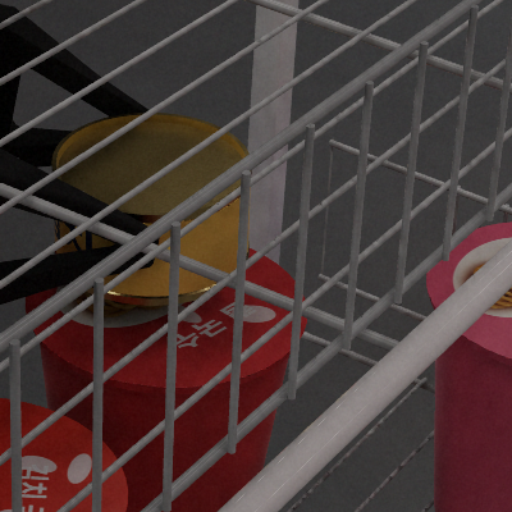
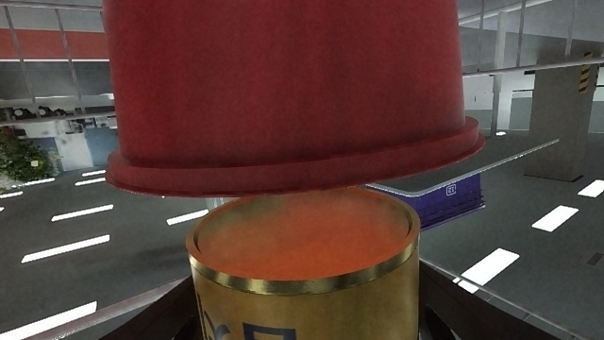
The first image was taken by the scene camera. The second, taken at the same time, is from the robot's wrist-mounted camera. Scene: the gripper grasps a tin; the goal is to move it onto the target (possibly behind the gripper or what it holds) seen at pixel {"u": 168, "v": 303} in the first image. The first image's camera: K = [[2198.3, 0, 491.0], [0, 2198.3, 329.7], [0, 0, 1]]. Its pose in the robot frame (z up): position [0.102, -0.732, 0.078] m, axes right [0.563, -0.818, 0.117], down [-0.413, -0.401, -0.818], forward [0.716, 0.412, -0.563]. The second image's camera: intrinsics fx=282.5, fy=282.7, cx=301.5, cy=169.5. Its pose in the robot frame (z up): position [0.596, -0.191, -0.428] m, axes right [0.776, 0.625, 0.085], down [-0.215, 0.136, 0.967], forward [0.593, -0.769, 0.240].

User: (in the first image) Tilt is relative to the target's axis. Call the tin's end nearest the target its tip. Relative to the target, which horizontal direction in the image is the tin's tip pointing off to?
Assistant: Right
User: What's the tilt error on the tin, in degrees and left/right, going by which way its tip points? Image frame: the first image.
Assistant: 2° right
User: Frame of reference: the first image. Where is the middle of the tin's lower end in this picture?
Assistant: (152, 250)
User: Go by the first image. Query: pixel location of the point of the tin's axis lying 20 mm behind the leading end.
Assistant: (152, 206)
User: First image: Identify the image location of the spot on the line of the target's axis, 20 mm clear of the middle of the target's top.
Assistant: (169, 260)
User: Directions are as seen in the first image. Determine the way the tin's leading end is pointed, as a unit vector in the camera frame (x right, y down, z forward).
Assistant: [-0.09, 0.81, 0.57]
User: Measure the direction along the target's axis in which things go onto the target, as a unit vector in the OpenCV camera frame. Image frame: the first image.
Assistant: [-0.12, 0.82, 0.56]
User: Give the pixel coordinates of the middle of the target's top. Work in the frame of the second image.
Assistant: (295, 142)
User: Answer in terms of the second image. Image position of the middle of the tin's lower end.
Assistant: (302, 215)
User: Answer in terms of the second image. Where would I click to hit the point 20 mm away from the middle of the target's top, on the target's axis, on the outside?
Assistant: (300, 197)
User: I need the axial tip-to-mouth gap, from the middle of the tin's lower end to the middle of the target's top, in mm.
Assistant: 24.1 mm
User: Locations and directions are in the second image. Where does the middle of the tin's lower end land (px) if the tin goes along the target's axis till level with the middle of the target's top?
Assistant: (295, 145)
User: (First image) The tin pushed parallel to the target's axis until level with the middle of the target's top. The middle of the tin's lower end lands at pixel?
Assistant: (150, 302)
